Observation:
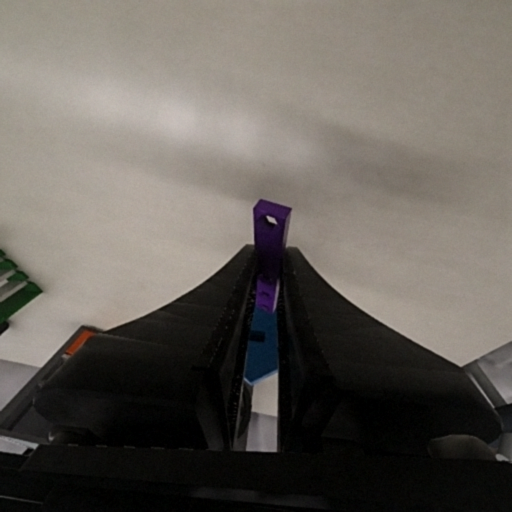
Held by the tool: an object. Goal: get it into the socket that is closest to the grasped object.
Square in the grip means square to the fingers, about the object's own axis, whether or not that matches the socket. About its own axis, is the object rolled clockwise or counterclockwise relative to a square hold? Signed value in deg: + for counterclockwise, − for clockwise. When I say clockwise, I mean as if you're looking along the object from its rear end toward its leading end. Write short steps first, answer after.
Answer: Across its leading end, its midline runs from (258, 303) to (274, 310)
Square in the fingers, that would run from (257, 306) to (274, 307)
So it's rolled about 22° clockwise
Answer: -22
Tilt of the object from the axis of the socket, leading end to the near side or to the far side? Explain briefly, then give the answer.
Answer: Leading end at (266, 307)
50 mm back along its center line: (268, 266)
If it were straight, that would be at (266, 263)
The difference has a component of 2.5 px to the near side
At about 1.68 px/mm, that's 2.5 / 1.68 = 1.5 mm
Its rear end leans asin(1.5 / 50) = 2° that way, so its leading end points to the far side
Answer: far side
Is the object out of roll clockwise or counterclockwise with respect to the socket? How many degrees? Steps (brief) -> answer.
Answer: Across its leading end, its midline runs from (258, 303) to (274, 310)
Matched to the socket, that would run from (257, 306) to (274, 307)
So it's rolled about 20° clockwise
Answer: clockwise, 20°
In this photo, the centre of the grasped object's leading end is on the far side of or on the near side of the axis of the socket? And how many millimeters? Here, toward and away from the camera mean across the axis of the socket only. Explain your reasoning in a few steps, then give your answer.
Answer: Leading end at (266, 307), socket at (255, 335)
Gap along the axis ≈ 33.7 mm
Pushed straight in, it lands at (265, 324)
Its miss has a component of 11.2 px to the far side
Scale that way ≈ 1.26 px/mm
Offset = 11.2 / 1.26 = 8.9 mm
Answer: far side, 8.9 mm
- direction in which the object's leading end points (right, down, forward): [0.02, 0.60, 0.80]
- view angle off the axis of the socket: 16°
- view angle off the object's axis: 22°
